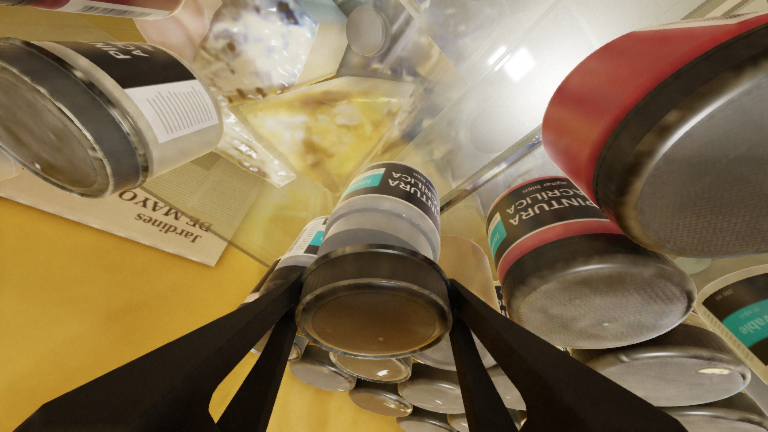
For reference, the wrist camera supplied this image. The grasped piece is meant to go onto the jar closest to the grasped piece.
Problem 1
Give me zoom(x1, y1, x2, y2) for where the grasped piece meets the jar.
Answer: zoom(230, 140, 480, 390)
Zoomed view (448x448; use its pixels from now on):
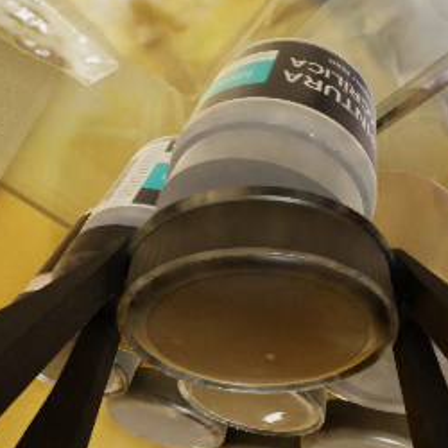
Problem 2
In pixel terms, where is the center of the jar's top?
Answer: (255, 240)
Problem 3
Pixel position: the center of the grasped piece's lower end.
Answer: (260, 280)
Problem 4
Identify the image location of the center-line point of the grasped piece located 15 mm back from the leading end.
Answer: (258, 335)
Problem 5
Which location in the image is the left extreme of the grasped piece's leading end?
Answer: (125, 264)
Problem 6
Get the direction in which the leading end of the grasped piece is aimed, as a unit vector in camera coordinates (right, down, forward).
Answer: [0.01, -0.61, 0.79]
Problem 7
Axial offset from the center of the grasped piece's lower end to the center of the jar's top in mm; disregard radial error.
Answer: 11.7 mm
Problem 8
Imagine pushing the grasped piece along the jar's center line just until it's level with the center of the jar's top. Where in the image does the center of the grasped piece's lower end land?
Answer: (269, 245)
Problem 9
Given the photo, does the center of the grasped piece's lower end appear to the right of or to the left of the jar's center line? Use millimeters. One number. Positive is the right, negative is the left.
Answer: 4.3
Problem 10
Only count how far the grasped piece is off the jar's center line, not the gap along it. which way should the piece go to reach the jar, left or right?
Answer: left
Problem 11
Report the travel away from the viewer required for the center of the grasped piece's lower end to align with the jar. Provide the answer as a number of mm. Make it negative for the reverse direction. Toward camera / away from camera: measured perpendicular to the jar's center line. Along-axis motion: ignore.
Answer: -0.8
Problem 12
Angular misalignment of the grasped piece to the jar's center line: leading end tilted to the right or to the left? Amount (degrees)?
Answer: Left, 10.3°
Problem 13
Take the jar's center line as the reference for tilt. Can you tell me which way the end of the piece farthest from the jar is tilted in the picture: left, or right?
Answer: Right
